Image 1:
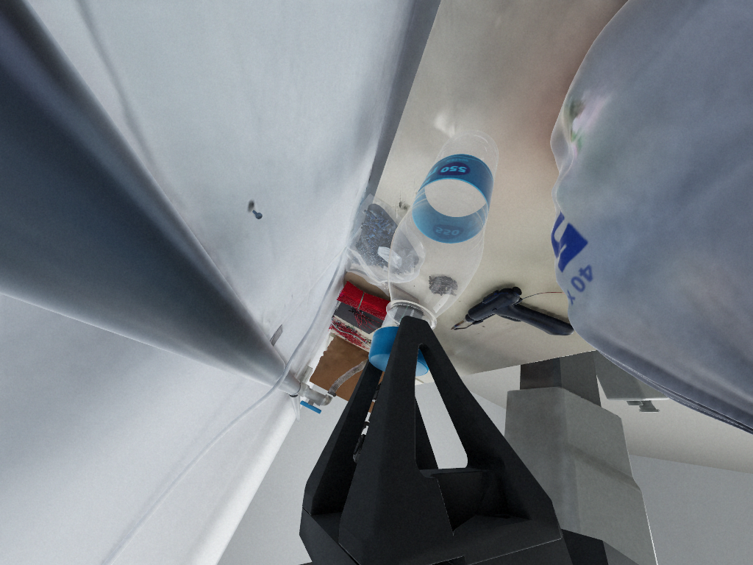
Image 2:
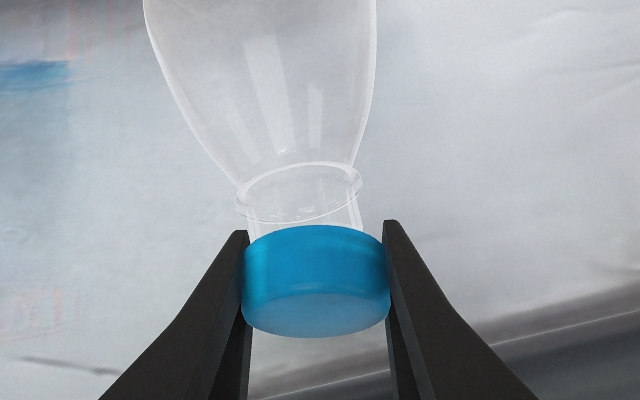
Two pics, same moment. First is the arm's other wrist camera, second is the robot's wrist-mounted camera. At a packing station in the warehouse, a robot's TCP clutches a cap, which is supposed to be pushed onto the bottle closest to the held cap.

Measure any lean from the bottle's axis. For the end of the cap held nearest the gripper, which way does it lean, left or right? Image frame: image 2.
left
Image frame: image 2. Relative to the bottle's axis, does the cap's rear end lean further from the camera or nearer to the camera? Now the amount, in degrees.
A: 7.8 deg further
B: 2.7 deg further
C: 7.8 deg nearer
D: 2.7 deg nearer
C
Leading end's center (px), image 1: (401, 341)
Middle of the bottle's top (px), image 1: (403, 335)
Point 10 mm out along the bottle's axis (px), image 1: (397, 351)
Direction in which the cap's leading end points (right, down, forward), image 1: [0.21, -0.75, 0.63]
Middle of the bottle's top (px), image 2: (309, 245)
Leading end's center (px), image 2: (314, 257)
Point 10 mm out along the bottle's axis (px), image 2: (317, 286)
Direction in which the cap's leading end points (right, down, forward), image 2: [-0.03, -0.85, 0.52]
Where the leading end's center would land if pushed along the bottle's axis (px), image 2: (311, 244)
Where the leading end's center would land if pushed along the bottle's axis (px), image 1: (403, 335)
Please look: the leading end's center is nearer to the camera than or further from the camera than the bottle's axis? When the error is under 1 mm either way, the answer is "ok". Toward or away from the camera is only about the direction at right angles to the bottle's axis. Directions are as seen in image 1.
ok
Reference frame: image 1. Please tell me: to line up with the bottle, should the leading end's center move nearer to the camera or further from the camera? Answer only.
Nearer
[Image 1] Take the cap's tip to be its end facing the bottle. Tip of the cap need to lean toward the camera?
Yes
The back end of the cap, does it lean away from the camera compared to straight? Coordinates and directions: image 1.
No
